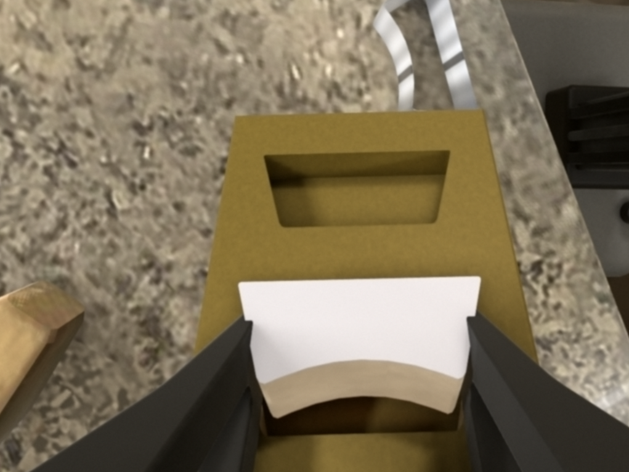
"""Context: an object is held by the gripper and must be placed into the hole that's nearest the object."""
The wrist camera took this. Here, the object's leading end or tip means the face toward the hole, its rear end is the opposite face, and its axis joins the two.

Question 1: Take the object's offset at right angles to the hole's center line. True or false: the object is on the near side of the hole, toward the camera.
False

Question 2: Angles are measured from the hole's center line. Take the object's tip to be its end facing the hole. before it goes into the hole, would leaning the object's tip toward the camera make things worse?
yes

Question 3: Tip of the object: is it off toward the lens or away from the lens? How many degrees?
Toward the lens, 2°
